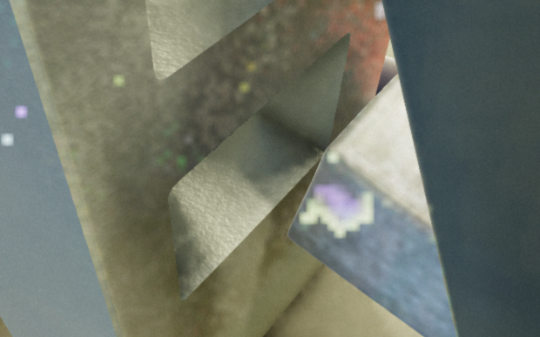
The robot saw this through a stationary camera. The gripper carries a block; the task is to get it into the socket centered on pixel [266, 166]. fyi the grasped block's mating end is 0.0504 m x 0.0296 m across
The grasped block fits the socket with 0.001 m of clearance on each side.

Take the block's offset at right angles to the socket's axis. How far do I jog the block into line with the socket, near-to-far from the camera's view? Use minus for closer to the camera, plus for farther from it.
-25.9 mm
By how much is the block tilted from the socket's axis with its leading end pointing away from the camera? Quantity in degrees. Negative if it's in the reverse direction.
-7
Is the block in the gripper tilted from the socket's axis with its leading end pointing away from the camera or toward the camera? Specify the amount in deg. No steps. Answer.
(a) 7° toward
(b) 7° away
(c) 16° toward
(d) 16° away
a
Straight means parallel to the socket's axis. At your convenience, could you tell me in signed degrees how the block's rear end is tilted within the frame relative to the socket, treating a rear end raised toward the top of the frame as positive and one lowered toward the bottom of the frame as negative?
-6°
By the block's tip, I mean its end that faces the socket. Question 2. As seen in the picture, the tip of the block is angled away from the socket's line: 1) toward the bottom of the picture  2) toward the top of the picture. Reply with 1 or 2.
2
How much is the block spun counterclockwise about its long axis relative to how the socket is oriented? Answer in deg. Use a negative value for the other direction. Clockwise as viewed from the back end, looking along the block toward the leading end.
-2
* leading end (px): (359, 132)
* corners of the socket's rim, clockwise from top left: (166, 191), (352, 27), (328, 150), (180, 305)
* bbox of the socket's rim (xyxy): [166, 27, 352, 305]
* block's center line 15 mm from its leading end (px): (415, 171)
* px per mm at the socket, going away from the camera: 2.0
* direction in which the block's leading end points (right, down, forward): [-0.80, -0.59, 0.11]
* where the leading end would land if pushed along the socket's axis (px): (338, 121)
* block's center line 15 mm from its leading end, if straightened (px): (418, 164)
